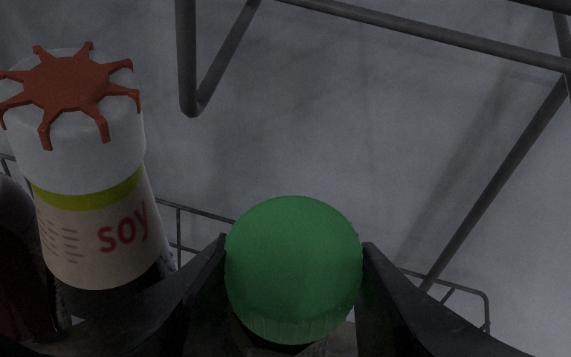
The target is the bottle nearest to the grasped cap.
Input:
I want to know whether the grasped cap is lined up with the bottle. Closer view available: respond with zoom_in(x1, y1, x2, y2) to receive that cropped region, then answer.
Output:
zoom_in(210, 157, 410, 357)
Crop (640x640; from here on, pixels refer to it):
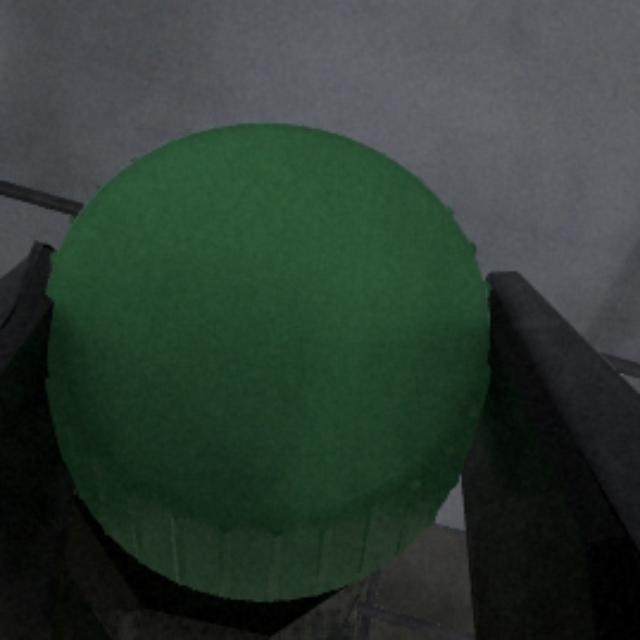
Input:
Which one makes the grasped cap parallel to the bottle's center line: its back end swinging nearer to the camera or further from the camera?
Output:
further
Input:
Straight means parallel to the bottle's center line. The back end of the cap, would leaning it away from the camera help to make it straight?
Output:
Yes
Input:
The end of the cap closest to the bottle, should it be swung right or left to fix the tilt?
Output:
It should be swung left.
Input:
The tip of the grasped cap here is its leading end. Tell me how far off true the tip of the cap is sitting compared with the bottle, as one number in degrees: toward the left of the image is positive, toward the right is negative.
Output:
-6°
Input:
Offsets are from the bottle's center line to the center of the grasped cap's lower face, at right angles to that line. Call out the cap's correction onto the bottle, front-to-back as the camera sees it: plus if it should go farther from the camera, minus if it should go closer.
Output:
+0.8 mm
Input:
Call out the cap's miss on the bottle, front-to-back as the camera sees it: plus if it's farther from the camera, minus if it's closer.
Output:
-0.8 mm
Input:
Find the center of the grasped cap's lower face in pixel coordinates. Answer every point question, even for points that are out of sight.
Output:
[263, 395]
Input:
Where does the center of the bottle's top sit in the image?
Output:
[236, 478]
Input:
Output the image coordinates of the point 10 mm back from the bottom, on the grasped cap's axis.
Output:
[265, 345]
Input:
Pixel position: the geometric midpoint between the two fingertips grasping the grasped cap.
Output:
[270, 251]
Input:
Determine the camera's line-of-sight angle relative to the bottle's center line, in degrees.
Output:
27
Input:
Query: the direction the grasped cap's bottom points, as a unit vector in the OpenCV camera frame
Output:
[-0.01, 0.59, 0.81]
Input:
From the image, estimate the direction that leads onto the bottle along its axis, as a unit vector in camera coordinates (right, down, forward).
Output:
[-0.13, 0.64, 0.75]
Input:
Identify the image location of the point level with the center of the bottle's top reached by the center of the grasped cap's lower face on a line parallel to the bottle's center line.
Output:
[236, 486]
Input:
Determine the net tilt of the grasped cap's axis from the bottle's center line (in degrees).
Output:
9
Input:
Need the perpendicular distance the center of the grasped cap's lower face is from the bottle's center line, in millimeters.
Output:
0.9
